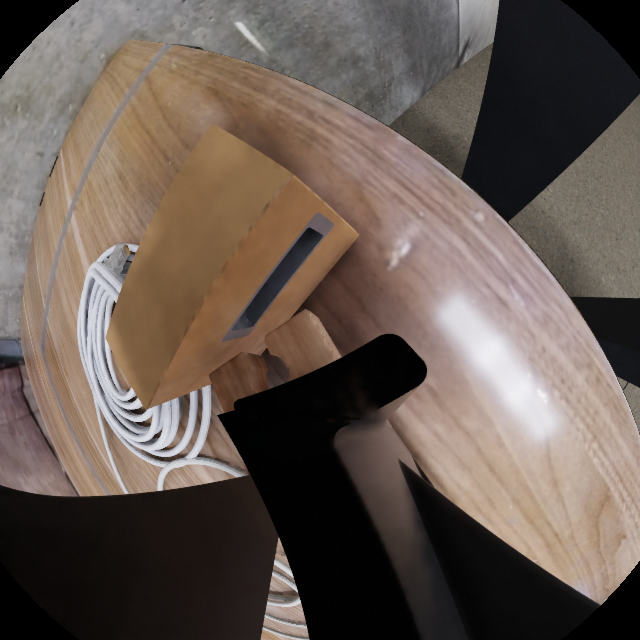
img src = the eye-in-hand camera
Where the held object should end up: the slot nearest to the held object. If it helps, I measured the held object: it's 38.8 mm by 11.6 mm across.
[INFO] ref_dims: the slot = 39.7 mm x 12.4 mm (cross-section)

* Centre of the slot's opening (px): (276, 282)
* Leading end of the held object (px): (261, 345)
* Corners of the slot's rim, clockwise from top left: (308, 226), (324, 235), (252, 327), (230, 331)
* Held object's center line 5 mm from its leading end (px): (268, 359)
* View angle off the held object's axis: 70°
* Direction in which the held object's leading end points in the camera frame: [-0.48, -0.81, 0.32]
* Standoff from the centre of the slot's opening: 9.4 mm
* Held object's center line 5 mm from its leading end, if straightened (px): (271, 357)

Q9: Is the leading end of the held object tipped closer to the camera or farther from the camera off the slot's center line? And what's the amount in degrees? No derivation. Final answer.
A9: 6° farther

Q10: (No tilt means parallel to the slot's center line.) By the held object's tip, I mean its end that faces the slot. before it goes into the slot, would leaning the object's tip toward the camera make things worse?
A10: no

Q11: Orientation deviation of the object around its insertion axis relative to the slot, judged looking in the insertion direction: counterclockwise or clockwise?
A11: clockwise

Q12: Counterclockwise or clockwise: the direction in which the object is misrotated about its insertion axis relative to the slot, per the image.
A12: clockwise

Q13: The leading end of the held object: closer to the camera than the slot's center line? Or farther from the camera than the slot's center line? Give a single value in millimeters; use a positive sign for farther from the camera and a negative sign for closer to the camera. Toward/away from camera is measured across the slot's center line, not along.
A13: 6.0

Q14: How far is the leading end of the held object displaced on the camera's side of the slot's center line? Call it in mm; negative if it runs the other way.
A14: -6.0

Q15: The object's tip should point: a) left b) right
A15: a

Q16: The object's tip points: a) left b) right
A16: b
